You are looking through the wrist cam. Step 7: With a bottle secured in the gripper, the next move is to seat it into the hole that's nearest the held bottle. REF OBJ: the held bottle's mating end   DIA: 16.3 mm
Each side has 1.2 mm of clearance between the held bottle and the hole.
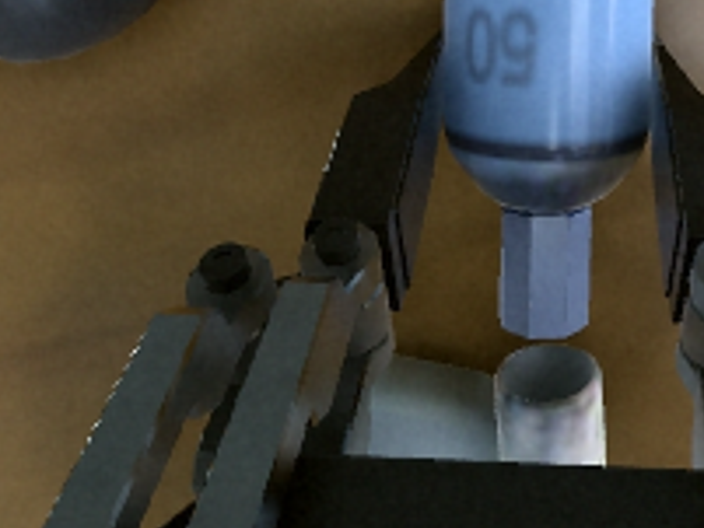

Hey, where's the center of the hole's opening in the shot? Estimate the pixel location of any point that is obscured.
(547,371)
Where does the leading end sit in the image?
(543,318)
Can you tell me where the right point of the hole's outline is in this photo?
(593,367)
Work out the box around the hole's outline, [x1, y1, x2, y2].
[501, 344, 593, 402]
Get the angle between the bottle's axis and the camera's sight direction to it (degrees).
65°
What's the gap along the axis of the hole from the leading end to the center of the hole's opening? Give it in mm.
18.0 mm
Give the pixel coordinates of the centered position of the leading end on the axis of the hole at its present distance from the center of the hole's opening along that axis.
(542,292)
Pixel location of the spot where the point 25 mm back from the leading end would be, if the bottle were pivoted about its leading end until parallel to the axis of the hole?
(535,195)
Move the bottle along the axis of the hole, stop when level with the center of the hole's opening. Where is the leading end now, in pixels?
(548,402)
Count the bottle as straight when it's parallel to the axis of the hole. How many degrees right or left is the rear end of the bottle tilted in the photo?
4° right.
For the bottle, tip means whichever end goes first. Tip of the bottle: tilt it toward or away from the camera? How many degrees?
Away, 7°
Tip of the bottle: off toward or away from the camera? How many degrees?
Toward, 7°
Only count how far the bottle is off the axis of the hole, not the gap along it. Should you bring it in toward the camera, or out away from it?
Out away from it
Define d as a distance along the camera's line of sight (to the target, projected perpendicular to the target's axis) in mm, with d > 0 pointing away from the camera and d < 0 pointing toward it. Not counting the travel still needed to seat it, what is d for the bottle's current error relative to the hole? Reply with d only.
-9.6
